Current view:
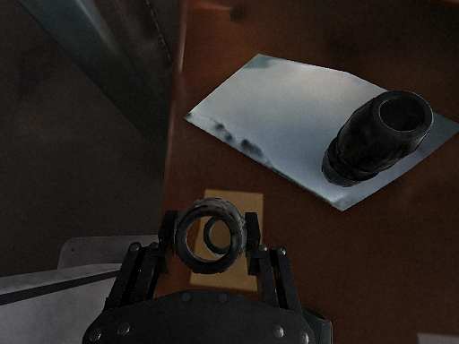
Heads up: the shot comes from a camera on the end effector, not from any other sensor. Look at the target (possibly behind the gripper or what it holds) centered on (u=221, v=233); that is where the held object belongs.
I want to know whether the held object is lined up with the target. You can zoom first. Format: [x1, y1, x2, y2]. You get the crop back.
[170, 170, 270, 270]
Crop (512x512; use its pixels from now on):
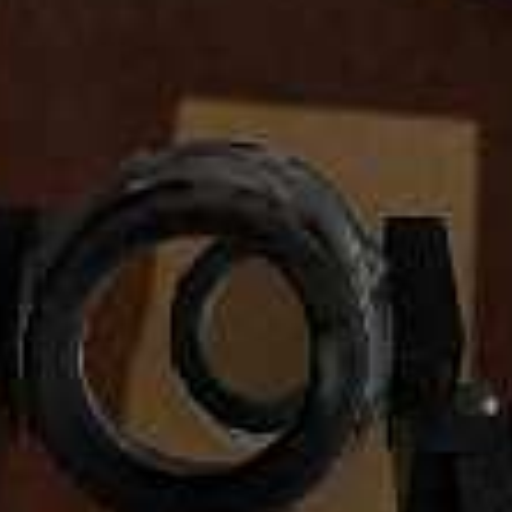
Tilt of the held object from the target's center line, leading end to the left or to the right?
left
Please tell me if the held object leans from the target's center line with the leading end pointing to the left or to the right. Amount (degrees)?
9° left
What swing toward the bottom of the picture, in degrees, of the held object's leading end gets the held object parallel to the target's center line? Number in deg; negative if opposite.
8
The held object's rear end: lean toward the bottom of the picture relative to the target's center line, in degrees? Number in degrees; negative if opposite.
8
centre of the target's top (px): [265, 326]
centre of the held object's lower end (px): [216, 311]
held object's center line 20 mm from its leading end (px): [209, 327]
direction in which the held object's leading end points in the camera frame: [-0.03, 0.16, 0.99]
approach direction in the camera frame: [0.13, 0.29, 0.95]
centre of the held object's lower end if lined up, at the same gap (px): [216, 316]
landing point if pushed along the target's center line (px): [265, 321]
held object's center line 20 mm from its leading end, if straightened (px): [182, 303]
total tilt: 12°
